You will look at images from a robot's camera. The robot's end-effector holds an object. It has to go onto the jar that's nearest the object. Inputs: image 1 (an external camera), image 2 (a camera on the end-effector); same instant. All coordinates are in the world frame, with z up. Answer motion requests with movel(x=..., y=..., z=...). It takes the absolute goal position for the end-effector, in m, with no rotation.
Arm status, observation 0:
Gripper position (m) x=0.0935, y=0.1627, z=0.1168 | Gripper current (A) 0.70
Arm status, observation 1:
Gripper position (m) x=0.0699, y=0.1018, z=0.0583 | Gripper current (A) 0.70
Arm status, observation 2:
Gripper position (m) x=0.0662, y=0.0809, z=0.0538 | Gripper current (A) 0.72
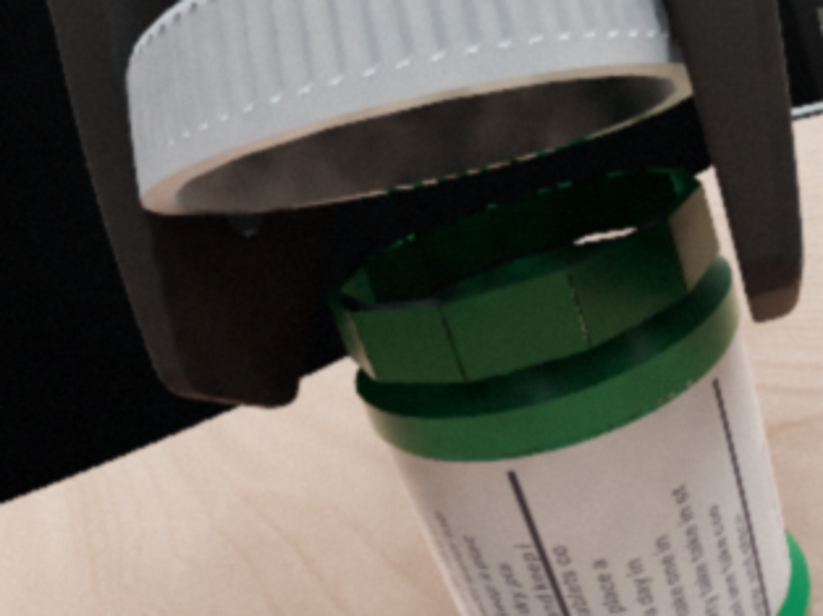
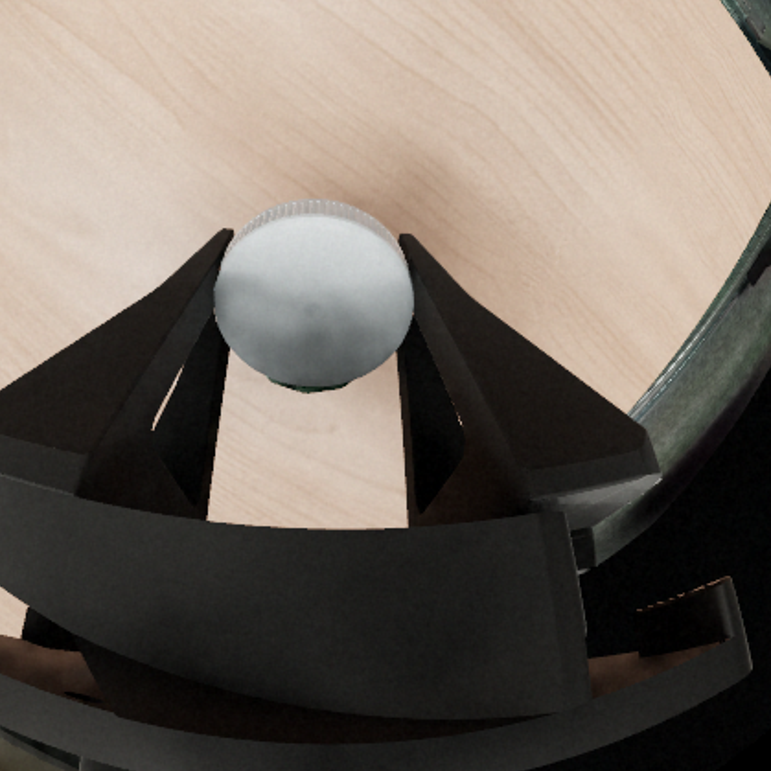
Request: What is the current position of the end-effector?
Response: x=0.0662, y=0.0809, z=0.0538
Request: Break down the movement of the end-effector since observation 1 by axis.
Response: x=-0.0037, y=-0.0209, z=-0.0045
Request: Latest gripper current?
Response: 0.72 A
